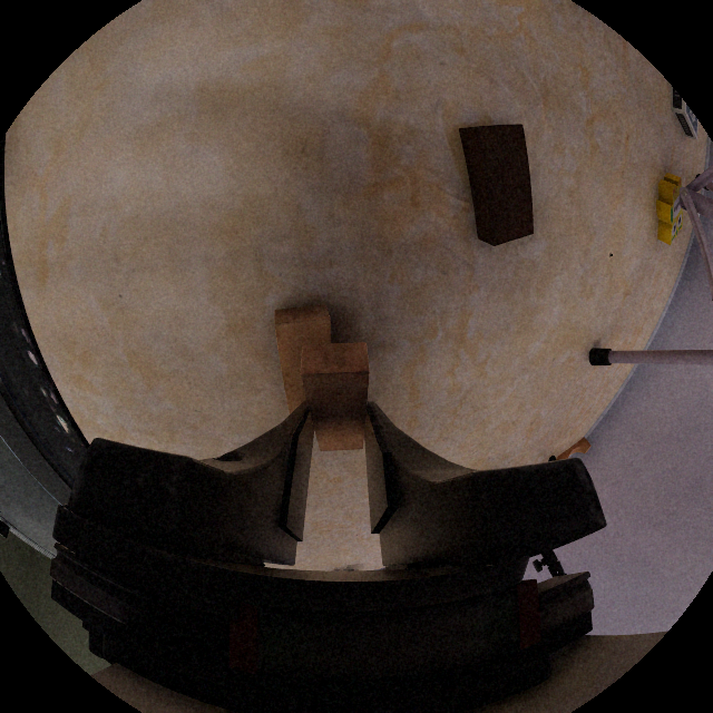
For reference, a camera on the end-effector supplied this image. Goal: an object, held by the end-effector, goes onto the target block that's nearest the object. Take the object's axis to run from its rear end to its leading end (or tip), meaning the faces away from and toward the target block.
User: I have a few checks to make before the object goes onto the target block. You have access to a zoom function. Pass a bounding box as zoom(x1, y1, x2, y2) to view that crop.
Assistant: zoom(210, 220, 480, 490)
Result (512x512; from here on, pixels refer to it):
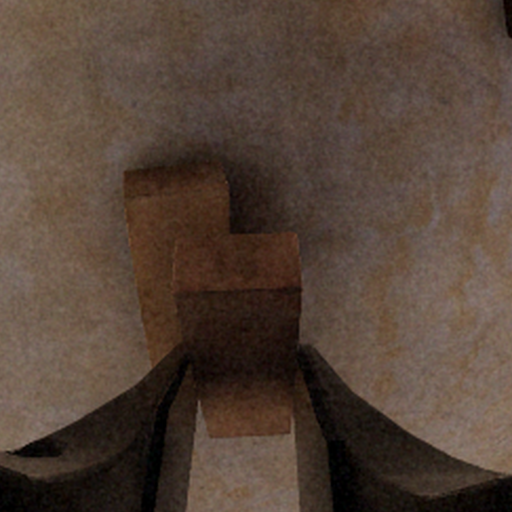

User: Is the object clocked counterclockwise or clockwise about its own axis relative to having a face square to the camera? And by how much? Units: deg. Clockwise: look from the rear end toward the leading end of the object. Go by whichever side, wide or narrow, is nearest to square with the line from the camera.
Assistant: 1° counterclockwise

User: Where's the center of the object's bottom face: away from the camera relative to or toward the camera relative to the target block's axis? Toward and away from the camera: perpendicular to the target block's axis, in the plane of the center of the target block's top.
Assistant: away

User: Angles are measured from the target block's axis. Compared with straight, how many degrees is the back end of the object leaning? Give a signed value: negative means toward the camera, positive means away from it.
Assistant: +12°

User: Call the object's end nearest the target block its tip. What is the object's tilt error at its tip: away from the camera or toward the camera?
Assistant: The tip is off by 12° toward the camera.

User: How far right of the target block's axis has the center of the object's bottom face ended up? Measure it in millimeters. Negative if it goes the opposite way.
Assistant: 13.4

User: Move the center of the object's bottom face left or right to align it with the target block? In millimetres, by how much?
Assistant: 13.4 mm left

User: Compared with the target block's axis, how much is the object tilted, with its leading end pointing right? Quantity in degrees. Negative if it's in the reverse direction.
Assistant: 11

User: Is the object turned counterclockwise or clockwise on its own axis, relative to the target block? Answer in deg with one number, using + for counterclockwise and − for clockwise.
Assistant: 3
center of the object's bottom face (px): [243, 332]
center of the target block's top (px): [187, 314]
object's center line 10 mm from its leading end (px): [244, 365]
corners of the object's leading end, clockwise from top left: [175, 236], [297, 230], [287, 393], [208, 396]
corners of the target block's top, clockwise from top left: [120, 197], [231, 185], [236, 395], [157, 407]
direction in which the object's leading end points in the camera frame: [-0.07, -0.76, 0.64]
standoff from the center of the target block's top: 10.4 mm
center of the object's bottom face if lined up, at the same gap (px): [192, 340]
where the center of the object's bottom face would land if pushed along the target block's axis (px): [235, 306]
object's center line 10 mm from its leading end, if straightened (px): [251, 359]
